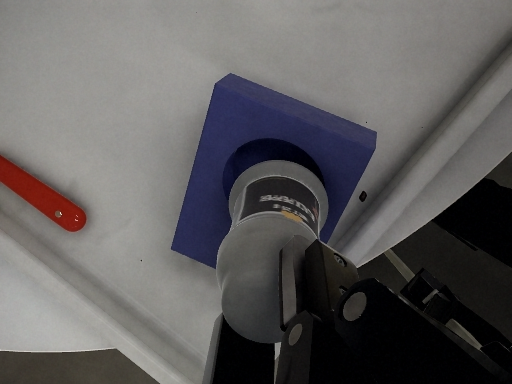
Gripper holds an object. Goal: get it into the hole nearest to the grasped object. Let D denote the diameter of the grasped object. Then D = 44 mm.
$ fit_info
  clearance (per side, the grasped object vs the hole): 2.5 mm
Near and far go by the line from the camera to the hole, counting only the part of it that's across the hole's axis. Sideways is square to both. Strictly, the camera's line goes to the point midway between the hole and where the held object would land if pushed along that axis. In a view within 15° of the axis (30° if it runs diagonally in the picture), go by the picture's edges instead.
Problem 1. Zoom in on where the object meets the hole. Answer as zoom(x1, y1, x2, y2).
zoom(90, 50, 400, 360)
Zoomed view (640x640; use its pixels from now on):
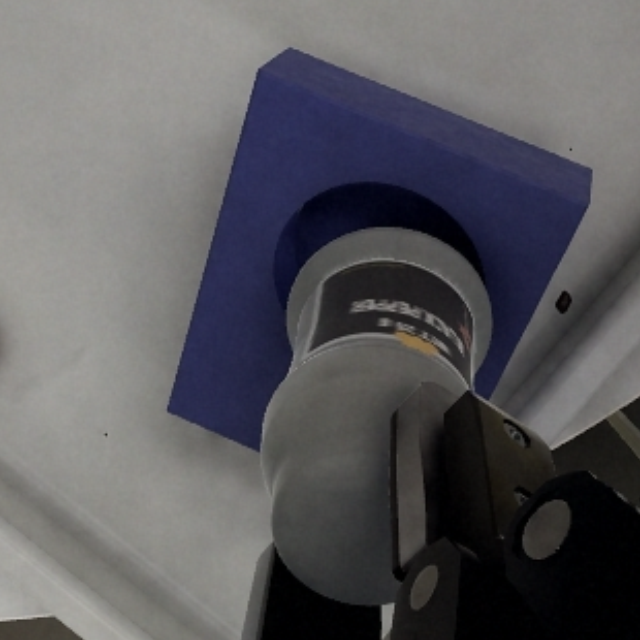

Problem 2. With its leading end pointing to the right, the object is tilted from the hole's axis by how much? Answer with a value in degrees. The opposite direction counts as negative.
-8.2

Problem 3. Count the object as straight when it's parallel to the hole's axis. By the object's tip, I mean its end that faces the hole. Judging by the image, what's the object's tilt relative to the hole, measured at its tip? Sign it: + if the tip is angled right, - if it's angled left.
-8.2°

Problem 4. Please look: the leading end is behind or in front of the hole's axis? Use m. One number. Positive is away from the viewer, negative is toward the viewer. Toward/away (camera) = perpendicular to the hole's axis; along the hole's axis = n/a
+0.0008

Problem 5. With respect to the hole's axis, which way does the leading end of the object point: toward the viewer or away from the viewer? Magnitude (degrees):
4.7° away

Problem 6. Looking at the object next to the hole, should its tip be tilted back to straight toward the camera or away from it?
Its tip should be tilted back toward the camera.

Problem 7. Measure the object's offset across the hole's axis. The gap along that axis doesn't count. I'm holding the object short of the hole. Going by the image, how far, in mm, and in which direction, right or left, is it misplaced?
5.8 mm, right

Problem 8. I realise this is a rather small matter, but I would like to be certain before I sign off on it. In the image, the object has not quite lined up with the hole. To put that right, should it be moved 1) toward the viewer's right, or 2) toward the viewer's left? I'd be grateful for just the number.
2

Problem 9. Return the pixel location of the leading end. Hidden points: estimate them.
[388, 319]

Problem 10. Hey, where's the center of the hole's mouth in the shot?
[376, 284]

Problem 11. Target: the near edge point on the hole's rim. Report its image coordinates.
[419, 194]

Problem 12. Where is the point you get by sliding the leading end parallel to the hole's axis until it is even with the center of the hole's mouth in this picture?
[398, 298]
